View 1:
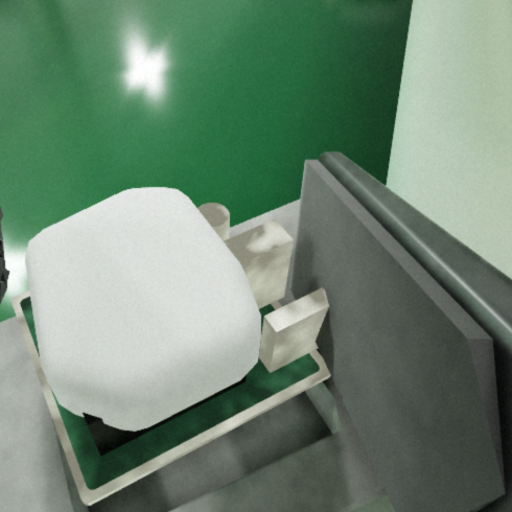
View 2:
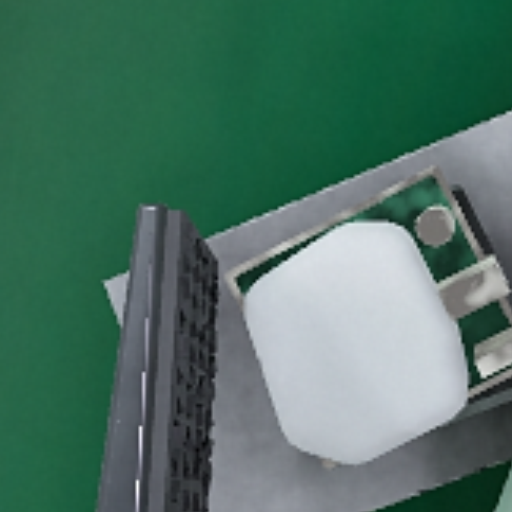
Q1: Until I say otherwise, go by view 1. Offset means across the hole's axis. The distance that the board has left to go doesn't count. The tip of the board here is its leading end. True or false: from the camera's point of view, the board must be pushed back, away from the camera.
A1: False

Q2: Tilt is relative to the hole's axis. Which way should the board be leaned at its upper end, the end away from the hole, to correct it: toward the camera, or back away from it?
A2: Back away from it

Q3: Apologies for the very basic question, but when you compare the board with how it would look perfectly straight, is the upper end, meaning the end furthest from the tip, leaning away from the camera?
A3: No

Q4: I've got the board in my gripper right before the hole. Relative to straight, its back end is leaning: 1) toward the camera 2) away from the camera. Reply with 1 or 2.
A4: 1

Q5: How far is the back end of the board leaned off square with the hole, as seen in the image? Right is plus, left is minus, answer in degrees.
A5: 5°

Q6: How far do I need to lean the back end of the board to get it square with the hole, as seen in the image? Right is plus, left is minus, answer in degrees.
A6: -5°

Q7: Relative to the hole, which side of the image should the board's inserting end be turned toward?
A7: Right

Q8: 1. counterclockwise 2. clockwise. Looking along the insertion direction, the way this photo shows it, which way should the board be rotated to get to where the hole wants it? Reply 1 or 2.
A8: 2

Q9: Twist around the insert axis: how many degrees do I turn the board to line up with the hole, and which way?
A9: 5°, clockwise

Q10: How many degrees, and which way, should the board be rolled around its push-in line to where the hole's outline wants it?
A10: 5° clockwise.

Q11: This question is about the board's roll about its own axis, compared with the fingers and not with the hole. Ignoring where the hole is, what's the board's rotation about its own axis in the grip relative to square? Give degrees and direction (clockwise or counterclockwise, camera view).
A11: 25° counterclockwise

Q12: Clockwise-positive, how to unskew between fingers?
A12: +25°

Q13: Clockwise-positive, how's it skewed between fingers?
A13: -25°
